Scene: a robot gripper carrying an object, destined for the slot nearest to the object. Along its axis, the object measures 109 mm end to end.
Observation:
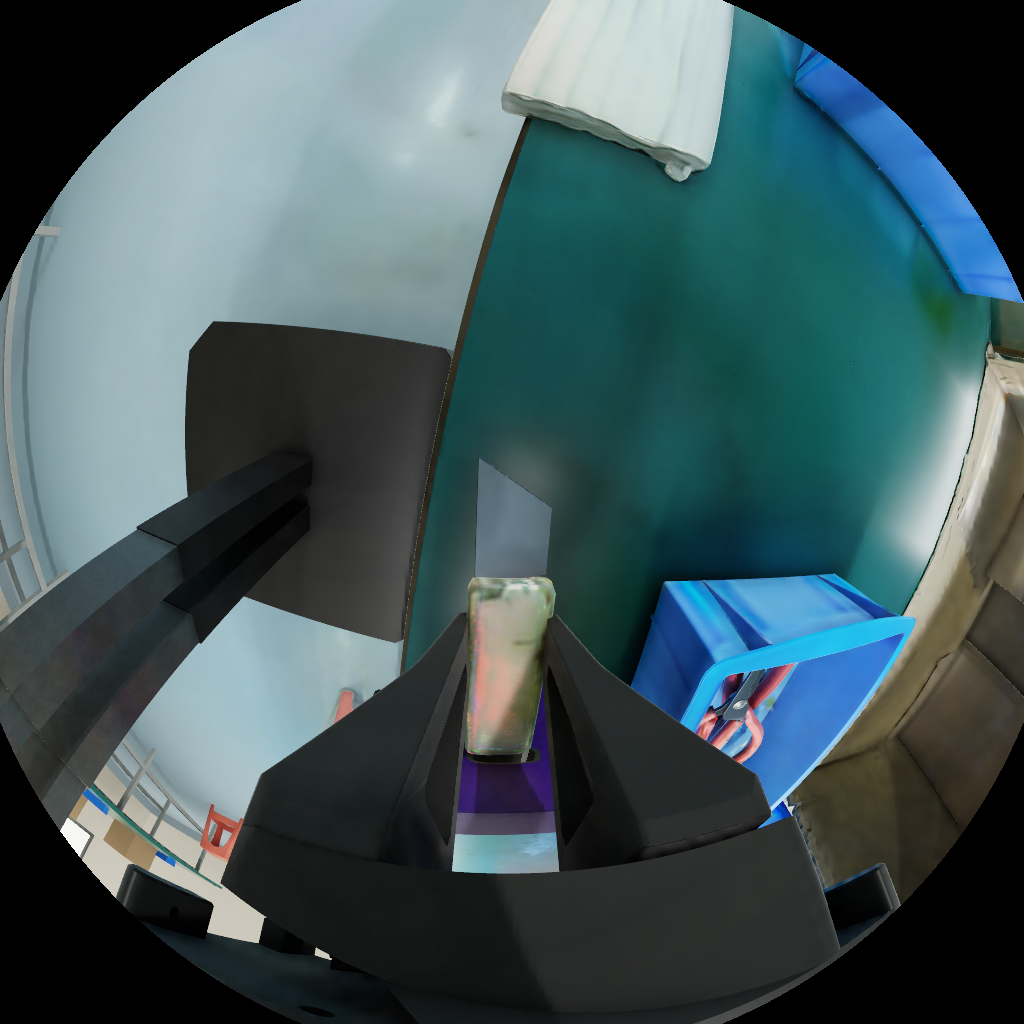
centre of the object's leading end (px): [497, 750]
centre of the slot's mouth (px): [503, 755]
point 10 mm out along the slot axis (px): [505, 742]
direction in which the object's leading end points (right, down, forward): [-0.07, 0.94, 0.34]
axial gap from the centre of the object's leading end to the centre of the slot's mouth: 6.1 mm
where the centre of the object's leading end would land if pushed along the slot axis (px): [496, 758]
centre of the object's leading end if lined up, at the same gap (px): [505, 747]

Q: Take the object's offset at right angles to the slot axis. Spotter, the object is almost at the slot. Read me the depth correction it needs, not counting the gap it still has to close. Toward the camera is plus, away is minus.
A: -1.8 mm

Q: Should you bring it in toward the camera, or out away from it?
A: Out away from it

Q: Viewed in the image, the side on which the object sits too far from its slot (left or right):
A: Left

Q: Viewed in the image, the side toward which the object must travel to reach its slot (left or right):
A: Right

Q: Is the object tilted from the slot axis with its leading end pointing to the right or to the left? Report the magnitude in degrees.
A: right, 2°

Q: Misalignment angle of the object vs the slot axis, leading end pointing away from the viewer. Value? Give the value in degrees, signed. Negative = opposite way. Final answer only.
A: -1
